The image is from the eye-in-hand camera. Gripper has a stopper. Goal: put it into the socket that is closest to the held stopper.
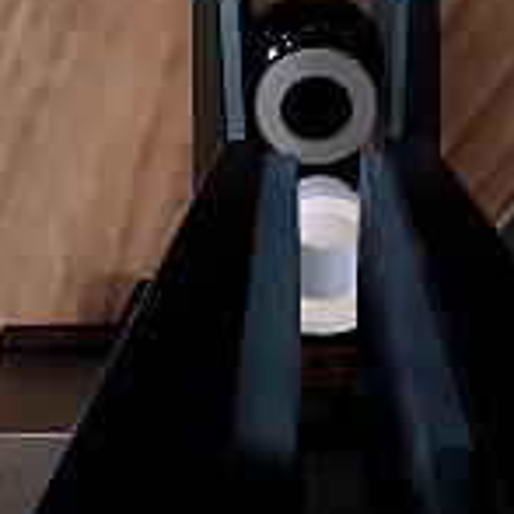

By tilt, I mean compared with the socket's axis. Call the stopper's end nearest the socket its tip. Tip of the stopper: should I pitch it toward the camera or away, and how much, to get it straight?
Toward, 4°
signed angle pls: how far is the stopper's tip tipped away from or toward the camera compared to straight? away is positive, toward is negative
+4°
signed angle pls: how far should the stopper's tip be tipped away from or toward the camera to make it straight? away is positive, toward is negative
-4°
